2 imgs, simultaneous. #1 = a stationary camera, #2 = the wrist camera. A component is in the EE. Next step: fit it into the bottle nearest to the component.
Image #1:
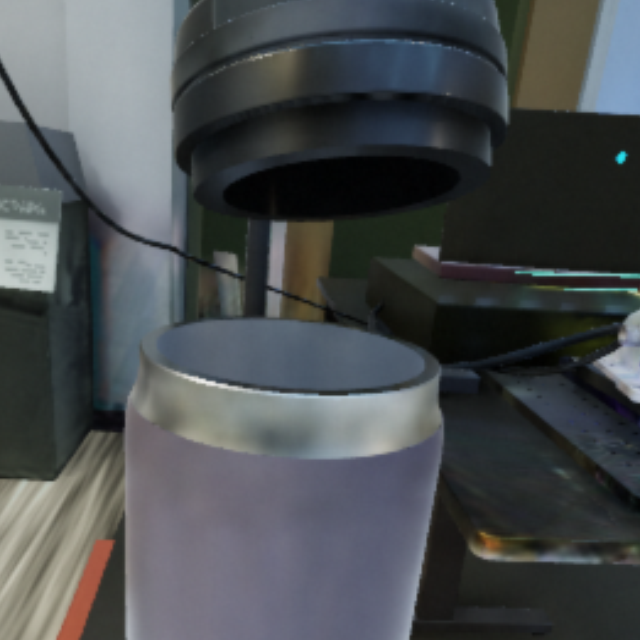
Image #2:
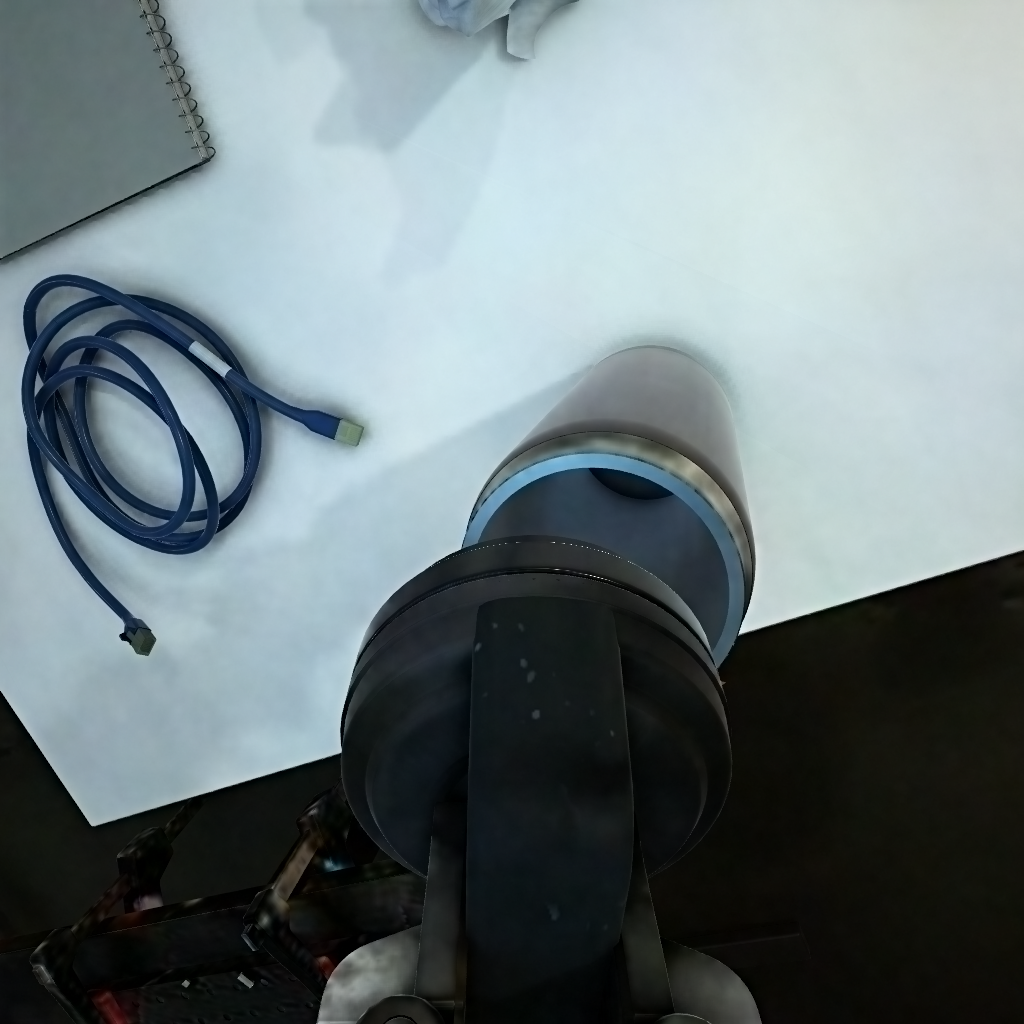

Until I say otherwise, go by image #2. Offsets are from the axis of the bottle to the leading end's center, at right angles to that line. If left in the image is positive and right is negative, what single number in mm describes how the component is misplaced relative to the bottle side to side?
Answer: +8.1 mm
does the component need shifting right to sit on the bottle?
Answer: yes
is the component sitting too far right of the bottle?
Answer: no
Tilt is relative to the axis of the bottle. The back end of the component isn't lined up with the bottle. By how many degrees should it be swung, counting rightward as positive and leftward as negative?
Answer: -15°
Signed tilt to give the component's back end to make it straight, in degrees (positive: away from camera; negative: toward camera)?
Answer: -7°
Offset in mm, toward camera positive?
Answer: -3.3 mm
